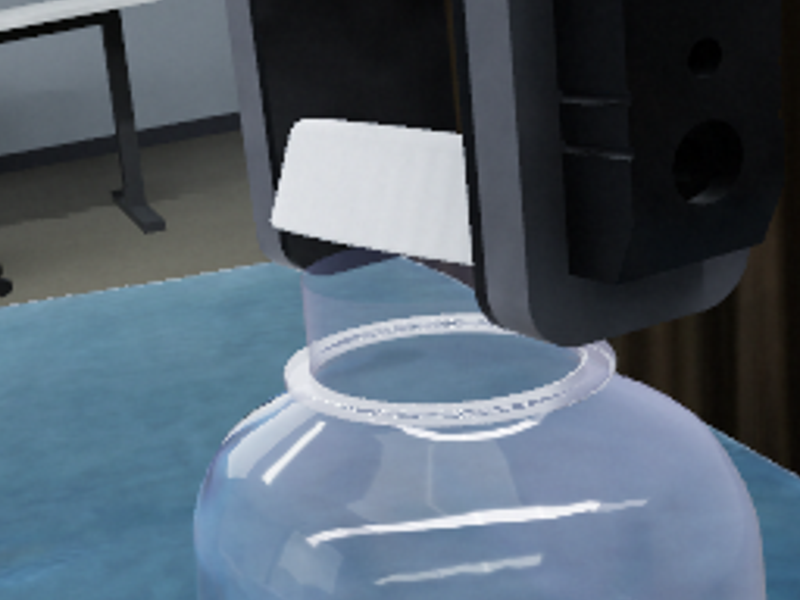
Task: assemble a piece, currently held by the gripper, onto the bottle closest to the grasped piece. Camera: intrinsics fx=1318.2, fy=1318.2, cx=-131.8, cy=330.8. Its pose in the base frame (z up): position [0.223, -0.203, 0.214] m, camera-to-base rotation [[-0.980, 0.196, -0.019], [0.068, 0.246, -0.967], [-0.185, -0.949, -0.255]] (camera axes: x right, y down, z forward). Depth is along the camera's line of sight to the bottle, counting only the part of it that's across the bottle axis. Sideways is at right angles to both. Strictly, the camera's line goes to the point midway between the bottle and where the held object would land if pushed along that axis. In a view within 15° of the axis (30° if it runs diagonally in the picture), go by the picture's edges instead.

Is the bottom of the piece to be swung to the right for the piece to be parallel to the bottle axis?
yes
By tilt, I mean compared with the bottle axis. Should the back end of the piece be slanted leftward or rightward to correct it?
It should be slanted leftward.
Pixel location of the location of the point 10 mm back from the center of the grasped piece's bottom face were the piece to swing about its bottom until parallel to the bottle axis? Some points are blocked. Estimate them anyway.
[427, 149]
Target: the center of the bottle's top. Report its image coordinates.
[441, 358]
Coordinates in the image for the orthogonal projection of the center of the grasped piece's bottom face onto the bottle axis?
[432, 249]
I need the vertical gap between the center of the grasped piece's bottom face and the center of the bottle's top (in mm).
11.5 mm
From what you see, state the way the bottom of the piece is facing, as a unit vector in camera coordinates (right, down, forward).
[-0.13, 0.98, 0.18]
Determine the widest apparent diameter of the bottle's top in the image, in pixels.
334 px
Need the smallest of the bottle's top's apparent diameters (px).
100 px
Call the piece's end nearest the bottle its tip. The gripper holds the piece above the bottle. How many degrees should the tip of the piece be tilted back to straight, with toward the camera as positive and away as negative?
-11°
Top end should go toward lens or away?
toward
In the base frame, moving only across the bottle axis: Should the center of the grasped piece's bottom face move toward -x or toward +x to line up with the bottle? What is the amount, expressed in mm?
+x, 0.1 mm
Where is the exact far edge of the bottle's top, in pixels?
[438, 313]
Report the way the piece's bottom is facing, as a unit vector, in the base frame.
[0.32, 0.06, -0.95]
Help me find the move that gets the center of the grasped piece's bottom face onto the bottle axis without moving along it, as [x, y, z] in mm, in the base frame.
[0.1, -0.3, 0.0]
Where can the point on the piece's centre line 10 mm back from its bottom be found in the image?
[456, 148]
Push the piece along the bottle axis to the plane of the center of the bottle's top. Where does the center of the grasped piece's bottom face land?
[443, 359]
